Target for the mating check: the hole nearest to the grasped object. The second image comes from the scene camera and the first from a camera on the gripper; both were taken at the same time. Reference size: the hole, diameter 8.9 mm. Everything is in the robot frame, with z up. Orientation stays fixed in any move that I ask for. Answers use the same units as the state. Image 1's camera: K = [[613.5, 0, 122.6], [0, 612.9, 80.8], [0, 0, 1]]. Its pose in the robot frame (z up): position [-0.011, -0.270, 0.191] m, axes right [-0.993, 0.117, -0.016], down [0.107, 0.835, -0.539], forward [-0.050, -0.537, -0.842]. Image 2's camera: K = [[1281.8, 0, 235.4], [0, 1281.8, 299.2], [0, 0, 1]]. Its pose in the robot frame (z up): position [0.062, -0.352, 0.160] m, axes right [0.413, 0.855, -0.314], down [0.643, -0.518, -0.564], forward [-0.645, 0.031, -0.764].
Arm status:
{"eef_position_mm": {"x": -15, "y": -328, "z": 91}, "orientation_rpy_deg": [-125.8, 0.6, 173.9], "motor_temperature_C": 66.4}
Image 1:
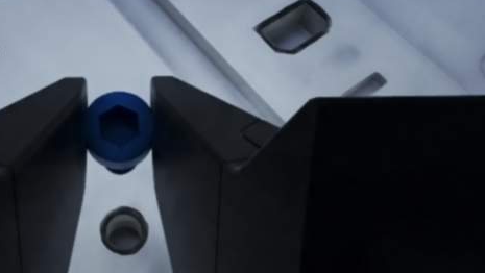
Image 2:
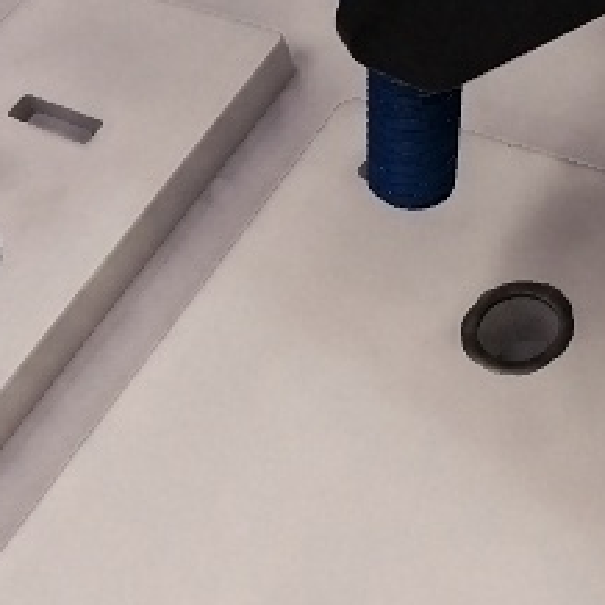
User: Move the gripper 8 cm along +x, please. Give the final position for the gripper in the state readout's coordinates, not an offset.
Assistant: {"x": 65, "y": -328, "z": 91}
